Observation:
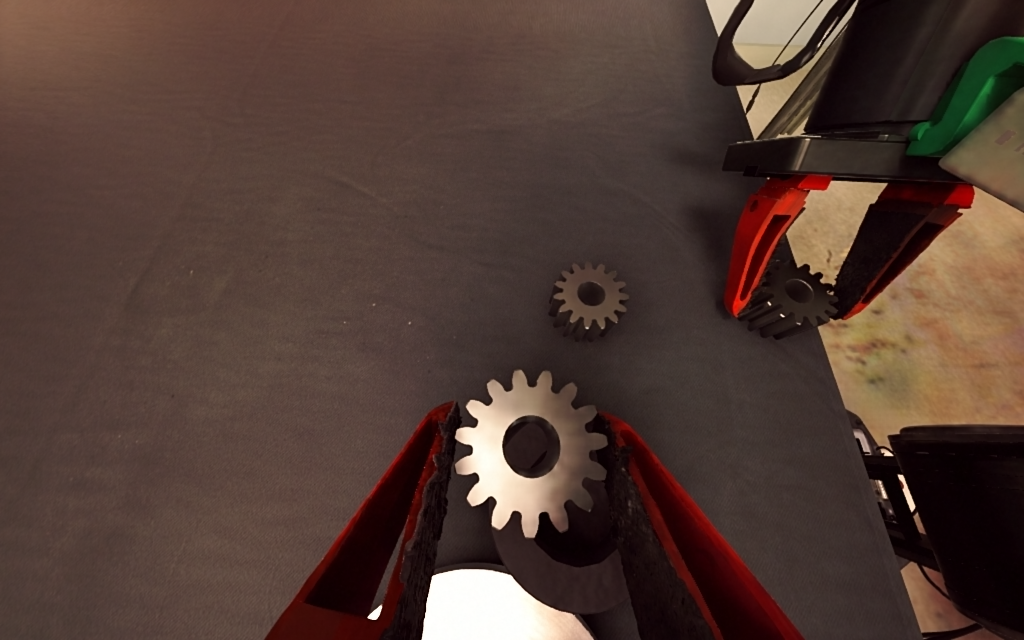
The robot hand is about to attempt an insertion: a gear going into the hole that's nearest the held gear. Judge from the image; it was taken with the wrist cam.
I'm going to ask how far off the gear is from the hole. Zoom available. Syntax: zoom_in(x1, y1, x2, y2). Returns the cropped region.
zoom_in(350, 210, 780, 640)
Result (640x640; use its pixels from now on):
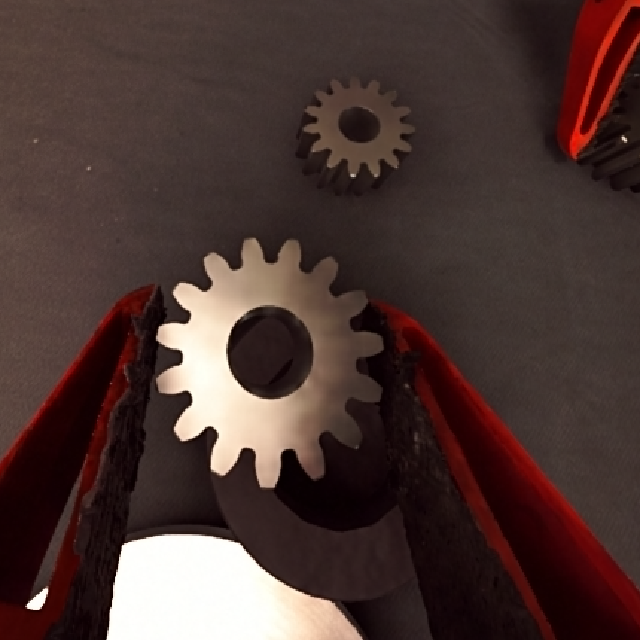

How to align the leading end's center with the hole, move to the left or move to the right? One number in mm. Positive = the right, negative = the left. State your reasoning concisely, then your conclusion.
Leading end at (261, 348), hole at (335, 433)
Gap along the axis ≈ 26.5 mm
Pushed straight in, it lands at (257, 347)
Its miss has a component of 75.4 px to the left
Scale that way ≈ 3.57 px/mm
Offset = 75.4 / 3.57 = 21.1 mm
Answer: 21.1

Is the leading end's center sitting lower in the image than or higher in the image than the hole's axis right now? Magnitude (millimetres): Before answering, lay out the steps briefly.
Leading end at (261, 348), hole at (335, 433)
Gap along the axis ≈ 26.5 mm
Pushed straight in, it lands at (257, 347)
Its miss has a component of 86.0 px toward the top of the picture
Scale that way ≈ 3.99 px/mm
Offset = 86.0 / 3.99 = 21.6 mm
Answer: Higher, 21.6 mm

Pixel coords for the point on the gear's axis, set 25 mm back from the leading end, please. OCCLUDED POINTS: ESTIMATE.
(269, 350)

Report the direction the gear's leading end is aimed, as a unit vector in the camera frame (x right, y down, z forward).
[-0.01, 0.37, 0.93]

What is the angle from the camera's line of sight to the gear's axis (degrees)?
3 deg

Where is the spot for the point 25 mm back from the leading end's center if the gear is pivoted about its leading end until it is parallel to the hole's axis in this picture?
(269, 350)

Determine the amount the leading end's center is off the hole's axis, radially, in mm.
30.2 mm
